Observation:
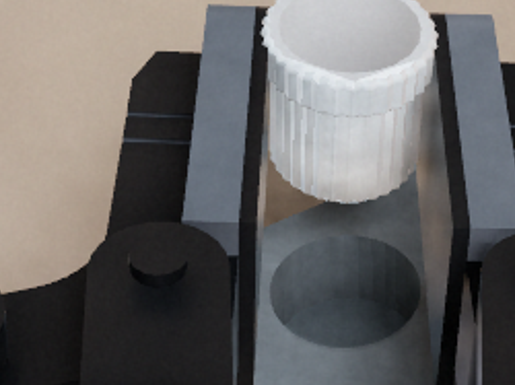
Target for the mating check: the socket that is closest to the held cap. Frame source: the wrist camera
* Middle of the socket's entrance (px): [344, 289]
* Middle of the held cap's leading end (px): [343, 158]
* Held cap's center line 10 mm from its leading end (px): [347, 86]
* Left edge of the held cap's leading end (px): [267, 157]
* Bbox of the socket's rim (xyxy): [270, 235, 420, 347]
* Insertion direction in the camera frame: [-0.03, 0.77, 0.64]
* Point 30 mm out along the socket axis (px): [338, 91]
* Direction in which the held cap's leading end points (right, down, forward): [-0.10, 0.78, 0.62]
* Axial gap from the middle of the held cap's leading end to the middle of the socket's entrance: 18.9 mm
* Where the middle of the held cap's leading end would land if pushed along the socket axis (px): [346, 278]

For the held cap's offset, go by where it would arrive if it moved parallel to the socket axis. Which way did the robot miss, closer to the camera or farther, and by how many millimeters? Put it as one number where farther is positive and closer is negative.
+1.7 mm

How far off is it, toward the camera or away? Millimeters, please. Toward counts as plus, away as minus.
-1.7 mm

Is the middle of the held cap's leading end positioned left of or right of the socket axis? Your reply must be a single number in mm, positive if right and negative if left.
0.3

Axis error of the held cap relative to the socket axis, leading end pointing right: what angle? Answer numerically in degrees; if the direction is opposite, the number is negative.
-4

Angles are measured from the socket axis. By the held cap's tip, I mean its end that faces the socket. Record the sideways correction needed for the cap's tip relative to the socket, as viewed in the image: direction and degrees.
Right, 4°
